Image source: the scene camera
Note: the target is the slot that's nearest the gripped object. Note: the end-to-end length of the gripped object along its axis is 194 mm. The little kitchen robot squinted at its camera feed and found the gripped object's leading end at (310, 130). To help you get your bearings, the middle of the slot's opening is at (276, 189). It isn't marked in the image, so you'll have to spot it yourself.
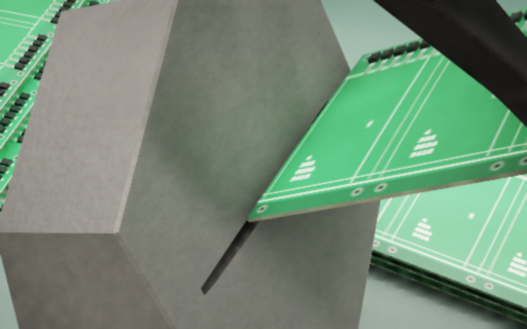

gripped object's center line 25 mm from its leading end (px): (380, 114)
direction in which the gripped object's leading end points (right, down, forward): [-0.74, 0.16, 0.66]
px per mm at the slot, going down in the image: 3.6
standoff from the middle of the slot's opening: 0.0012 m
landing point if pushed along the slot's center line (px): (307, 130)
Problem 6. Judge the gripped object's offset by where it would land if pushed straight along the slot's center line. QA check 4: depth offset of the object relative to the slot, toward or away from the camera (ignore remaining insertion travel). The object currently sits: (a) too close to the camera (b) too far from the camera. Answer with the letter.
b
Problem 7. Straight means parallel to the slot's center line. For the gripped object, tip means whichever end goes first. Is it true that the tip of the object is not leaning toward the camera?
Yes
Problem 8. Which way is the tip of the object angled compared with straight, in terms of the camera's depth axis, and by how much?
Away from the camera, 5°
